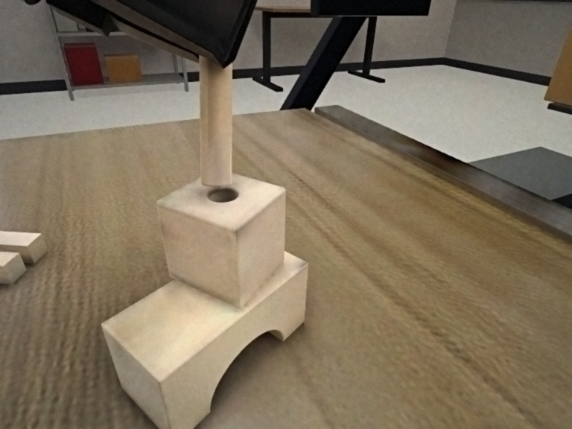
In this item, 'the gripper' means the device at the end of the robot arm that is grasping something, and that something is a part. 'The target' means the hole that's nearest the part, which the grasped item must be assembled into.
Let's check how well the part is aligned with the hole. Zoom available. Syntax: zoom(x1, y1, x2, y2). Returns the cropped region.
zoom(120, 90, 280, 250)
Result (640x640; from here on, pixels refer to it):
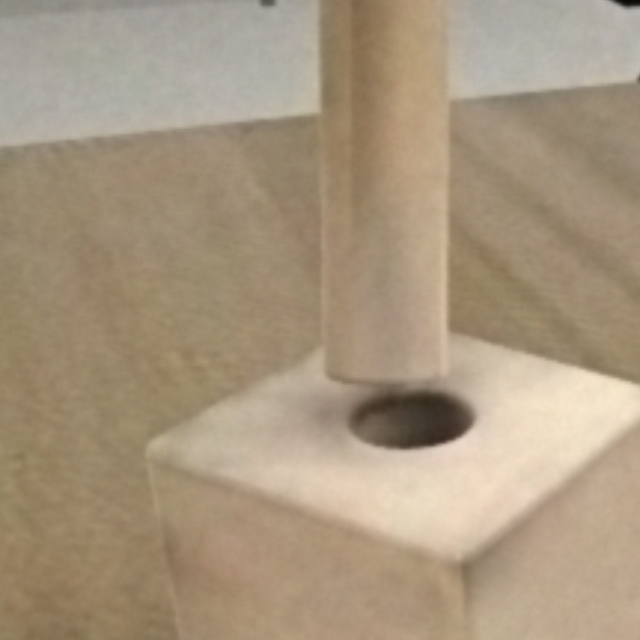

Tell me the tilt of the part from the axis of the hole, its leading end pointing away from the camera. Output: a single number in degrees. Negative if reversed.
-18

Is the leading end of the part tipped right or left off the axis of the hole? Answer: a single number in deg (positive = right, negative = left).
-4
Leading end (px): (385, 378)
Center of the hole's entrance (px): (412, 416)
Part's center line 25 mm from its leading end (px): (384, 38)
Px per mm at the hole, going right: 13.0
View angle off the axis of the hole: 62°
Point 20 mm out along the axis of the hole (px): (393, 166)
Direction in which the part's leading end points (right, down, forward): [-0.04, 0.98, 0.22]
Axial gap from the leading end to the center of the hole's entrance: 3.2 mm
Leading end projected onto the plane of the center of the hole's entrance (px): (388, 415)
